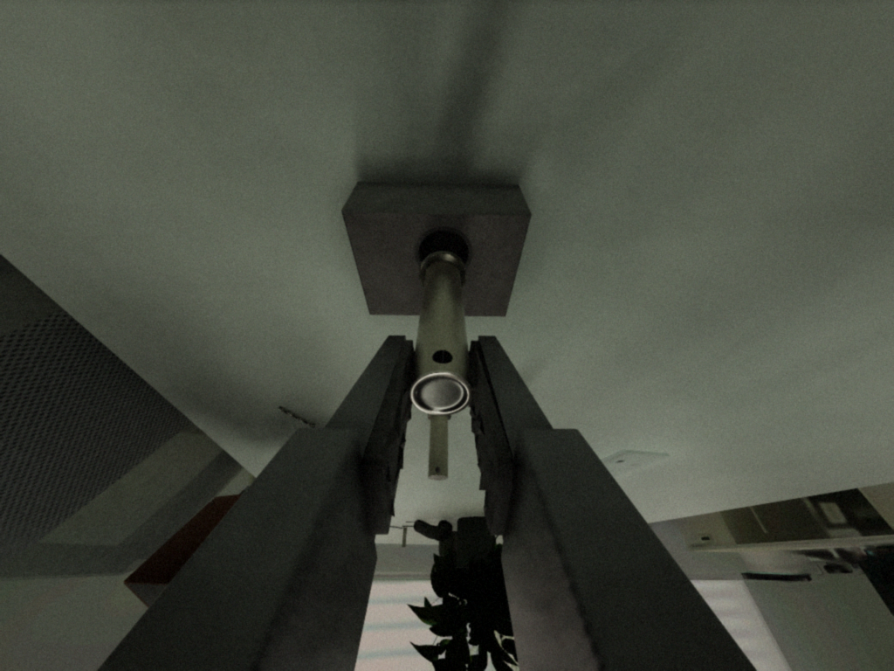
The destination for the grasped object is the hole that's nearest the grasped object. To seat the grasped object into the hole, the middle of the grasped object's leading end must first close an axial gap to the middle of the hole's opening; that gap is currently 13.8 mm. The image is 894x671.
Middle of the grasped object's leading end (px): (442, 273)
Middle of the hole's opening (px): (443, 254)
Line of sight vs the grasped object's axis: 23°
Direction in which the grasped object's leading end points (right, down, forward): [-0.01, -0.59, 0.81]
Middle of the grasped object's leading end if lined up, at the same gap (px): (443, 273)

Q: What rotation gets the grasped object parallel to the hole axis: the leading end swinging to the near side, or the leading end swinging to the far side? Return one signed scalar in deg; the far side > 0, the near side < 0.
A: -13

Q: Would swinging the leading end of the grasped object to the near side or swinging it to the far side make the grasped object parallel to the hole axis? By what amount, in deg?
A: Near side, 13°

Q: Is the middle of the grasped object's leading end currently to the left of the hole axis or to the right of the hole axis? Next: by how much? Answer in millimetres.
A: Left, 0.2 mm

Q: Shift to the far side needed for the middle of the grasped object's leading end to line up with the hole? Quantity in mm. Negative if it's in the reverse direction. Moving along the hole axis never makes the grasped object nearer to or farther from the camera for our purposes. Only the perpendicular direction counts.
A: 0.0

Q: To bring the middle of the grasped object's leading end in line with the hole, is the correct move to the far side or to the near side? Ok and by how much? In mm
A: 0.0 mm
